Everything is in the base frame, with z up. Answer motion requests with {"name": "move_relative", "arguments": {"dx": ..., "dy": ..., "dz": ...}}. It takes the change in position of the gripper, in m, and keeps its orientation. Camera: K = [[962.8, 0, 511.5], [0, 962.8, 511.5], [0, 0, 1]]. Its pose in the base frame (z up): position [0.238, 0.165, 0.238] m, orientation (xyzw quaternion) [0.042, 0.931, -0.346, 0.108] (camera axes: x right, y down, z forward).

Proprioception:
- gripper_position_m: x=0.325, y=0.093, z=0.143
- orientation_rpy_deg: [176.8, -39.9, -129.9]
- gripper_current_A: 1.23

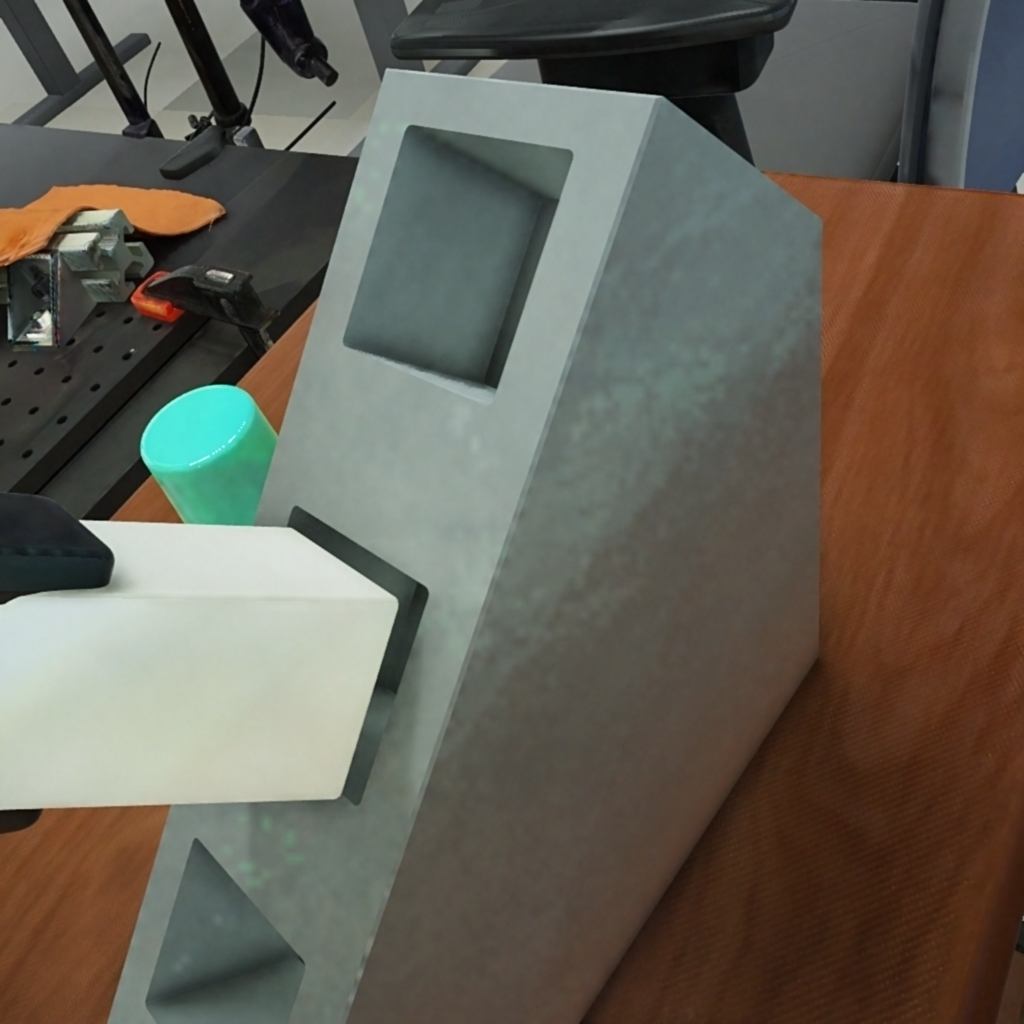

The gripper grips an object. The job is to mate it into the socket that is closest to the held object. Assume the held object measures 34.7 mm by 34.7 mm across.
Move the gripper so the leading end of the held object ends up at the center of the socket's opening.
{"name": "move_relative", "arguments": {"dx": 0.000, "dy": -0.003, "dz": -0.003}}

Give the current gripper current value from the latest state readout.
1.23 A

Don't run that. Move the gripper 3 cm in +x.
{"name": "move_relative", "arguments": {"dx": 0.030, "dy": 0.000, "dz": 0.000}}
